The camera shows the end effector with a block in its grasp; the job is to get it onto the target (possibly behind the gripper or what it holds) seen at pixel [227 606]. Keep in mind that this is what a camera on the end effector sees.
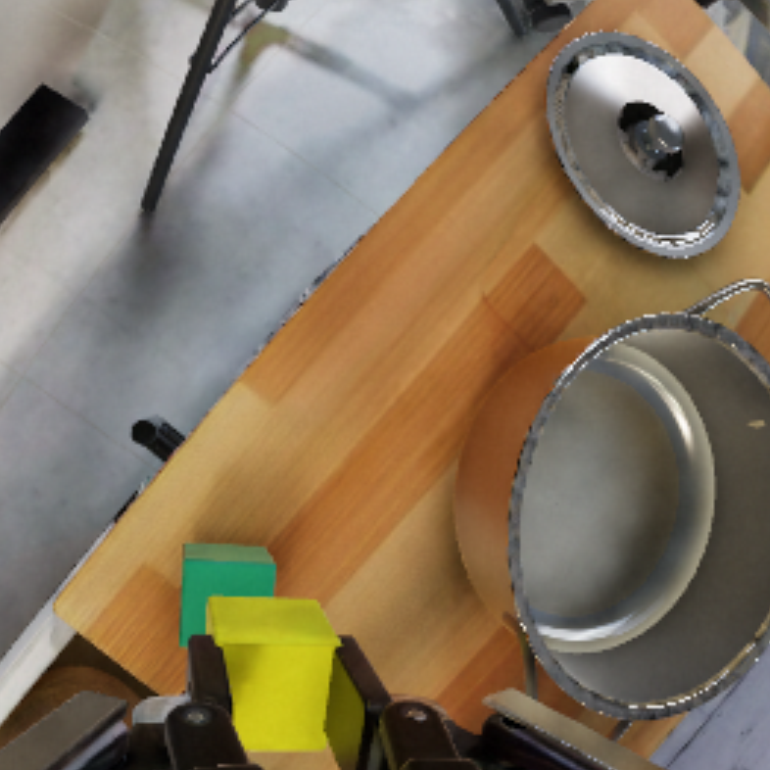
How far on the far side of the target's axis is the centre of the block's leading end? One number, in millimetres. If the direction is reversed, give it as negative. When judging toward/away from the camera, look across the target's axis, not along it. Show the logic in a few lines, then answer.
Leading end at [258, 647], target at [227, 606]
Gap along the axis ≈ 36.2 mm
Pushed straight on, it lands at [246, 609]
Its miss has a component of 7.9 px further from the camera
Scale that way ≈ 3.04 px/mm
Offset = 7.9 / 3.04 = 2.6 mm
Answer: 2.6
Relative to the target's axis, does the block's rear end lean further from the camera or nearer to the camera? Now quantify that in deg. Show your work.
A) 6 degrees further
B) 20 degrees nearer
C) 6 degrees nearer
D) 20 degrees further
If it were straight, the block would be seen about 20° from end-on
It's seen about 26° from end-on
Its rear end leans 26 - 20 = 6° further from the camera, so its leading end points nearer to the camera
Answer: A
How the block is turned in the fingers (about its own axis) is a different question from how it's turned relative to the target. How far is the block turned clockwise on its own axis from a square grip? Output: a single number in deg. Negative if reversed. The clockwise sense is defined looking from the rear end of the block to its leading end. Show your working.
Across its leading end, its midline runs from [204, 645] to [311, 648]
Square in the fingers, that would run from [204, 646] to [311, 647]
So it's rolled about 1° clockwise
Answer: 1
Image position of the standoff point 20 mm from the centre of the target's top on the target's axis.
[231, 625]
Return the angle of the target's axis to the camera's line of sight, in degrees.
16 degrees
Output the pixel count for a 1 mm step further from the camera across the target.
3.0
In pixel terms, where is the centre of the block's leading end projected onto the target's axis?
[235, 643]
